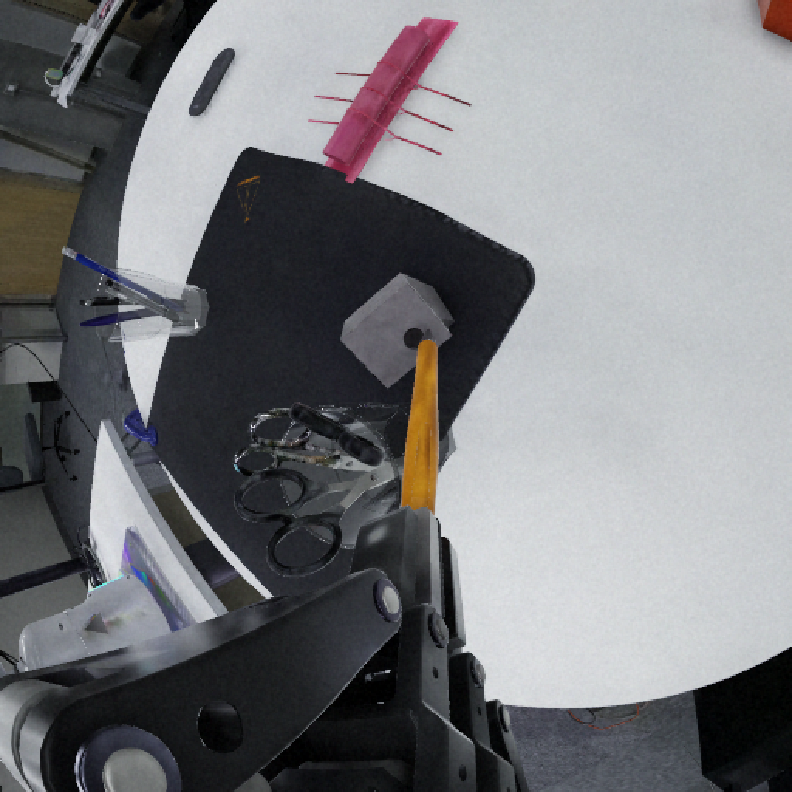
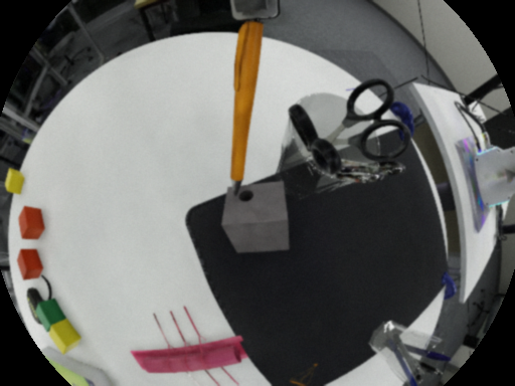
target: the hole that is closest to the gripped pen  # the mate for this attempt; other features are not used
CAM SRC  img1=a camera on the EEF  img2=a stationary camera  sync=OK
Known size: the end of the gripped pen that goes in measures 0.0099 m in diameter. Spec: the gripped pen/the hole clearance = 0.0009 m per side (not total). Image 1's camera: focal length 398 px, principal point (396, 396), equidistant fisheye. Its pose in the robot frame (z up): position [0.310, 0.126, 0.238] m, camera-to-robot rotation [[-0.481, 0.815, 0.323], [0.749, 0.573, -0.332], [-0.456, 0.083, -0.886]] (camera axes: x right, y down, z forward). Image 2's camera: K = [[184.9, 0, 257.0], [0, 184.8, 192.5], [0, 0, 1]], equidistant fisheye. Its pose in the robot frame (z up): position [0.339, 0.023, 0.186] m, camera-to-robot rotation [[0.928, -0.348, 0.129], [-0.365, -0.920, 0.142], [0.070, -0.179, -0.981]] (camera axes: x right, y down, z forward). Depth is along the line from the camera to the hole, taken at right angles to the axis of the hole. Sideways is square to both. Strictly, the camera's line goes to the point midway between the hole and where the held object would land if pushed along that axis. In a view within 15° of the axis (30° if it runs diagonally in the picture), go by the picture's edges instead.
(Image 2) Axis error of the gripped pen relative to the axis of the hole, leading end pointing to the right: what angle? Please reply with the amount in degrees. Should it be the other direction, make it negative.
-17
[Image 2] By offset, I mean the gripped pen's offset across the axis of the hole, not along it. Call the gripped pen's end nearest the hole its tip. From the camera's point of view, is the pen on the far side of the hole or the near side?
The far side
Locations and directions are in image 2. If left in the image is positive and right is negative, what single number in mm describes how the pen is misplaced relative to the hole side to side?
+7.7 mm
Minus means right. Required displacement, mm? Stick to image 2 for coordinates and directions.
-7.7 mm
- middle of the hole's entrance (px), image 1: (414, 338)
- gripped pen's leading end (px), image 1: (428, 330)
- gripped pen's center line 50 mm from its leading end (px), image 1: (425, 386)
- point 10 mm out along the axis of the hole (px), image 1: (416, 343)
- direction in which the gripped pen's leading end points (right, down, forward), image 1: [0.09, -0.61, 0.78]
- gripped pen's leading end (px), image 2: (235, 194)
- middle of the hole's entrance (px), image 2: (246, 195)
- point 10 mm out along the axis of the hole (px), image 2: (243, 186)
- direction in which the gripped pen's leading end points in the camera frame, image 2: [-0.13, 0.74, 0.66]
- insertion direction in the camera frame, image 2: [0.16, 0.68, 0.71]
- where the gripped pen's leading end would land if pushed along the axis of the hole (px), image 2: (235, 195)
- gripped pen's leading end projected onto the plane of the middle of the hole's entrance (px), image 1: (428, 330)
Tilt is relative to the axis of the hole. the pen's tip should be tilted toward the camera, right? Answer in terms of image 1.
no
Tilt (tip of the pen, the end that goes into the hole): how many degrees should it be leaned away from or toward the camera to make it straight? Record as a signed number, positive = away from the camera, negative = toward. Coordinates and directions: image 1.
9°
